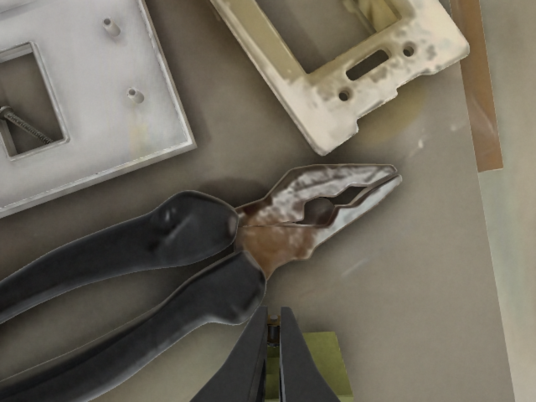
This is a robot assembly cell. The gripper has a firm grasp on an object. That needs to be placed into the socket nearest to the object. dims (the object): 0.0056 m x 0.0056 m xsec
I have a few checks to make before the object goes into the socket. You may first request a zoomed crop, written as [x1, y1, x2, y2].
[210, 282, 330, 402]
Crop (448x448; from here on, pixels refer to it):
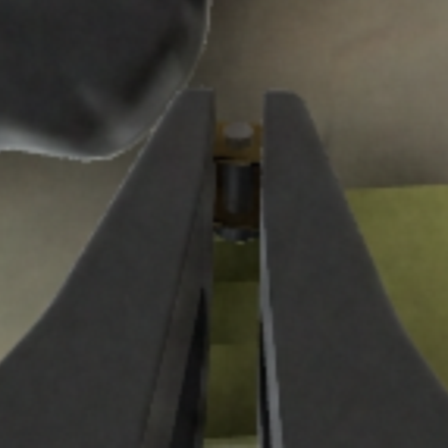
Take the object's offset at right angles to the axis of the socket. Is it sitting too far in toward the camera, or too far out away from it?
Too far in toward the camera
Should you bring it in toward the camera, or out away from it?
Out away from it
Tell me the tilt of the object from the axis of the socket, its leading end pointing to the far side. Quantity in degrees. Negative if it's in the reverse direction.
-13
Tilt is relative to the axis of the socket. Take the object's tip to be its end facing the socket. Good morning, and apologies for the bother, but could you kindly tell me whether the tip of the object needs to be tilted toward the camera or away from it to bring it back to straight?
Away
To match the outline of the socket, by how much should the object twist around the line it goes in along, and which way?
Anticlockwise, 10°.
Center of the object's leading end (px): (239, 233)
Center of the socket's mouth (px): (241, 289)
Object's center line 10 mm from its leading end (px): (238, 132)
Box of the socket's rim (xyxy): [181, 237, 306, 346]
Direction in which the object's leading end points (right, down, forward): [0.01, 0.98, 0.22]
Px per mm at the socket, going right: 10.4
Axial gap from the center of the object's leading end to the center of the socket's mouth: 11 mm
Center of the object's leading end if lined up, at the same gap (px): (240, 203)
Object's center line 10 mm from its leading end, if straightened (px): (238, 150)
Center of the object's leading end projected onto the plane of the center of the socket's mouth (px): (240, 319)
